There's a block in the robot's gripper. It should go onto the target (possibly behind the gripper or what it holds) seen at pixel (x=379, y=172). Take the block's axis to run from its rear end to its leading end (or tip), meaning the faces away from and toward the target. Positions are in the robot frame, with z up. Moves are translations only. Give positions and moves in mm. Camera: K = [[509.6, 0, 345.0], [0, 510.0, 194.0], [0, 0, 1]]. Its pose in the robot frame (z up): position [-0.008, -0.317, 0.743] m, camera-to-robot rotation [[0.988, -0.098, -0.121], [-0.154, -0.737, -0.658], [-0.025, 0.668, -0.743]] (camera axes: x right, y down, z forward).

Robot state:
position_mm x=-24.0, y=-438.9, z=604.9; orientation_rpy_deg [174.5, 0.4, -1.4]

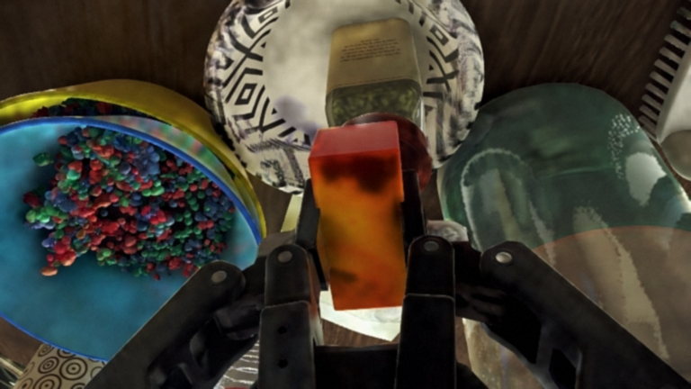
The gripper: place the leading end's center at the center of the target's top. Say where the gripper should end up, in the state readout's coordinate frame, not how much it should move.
x=-18.9, y=-446.3, z=581.5
